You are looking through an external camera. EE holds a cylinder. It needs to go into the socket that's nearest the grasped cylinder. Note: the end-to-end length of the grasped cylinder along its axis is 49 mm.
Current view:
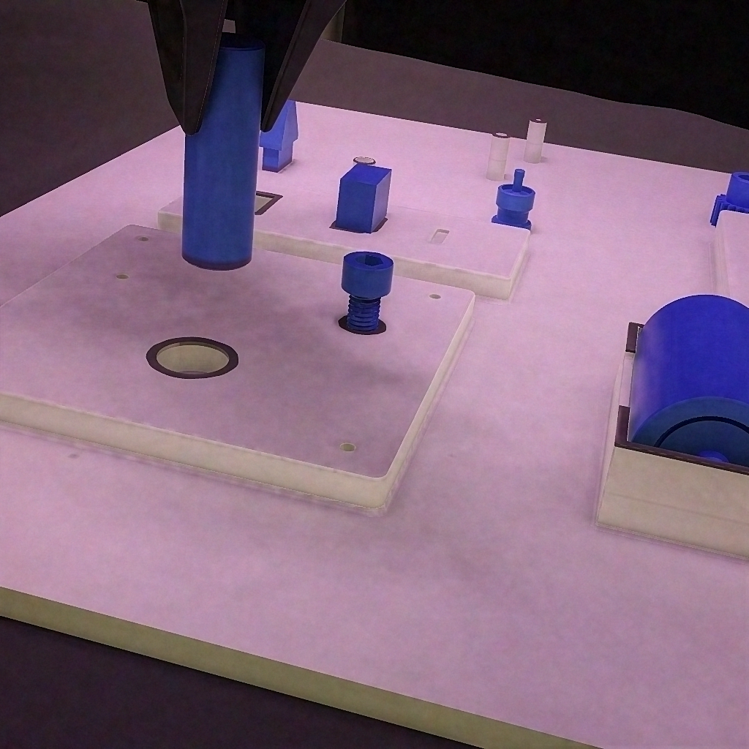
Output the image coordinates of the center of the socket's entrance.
(193, 357)
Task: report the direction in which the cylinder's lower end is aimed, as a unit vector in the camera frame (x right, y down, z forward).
[-0.12, 0.87, 0.47]
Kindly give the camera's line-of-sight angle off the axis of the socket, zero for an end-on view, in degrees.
63 deg
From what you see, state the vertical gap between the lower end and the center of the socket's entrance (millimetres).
24 mm
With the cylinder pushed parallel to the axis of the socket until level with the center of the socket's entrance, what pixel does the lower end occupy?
(213, 351)
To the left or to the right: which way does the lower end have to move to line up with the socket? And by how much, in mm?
Left, 5 mm
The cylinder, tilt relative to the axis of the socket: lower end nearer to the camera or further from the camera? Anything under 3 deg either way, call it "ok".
ok
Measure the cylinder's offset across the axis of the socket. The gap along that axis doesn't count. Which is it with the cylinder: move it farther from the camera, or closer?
Move it closer to the camera, 3 mm.
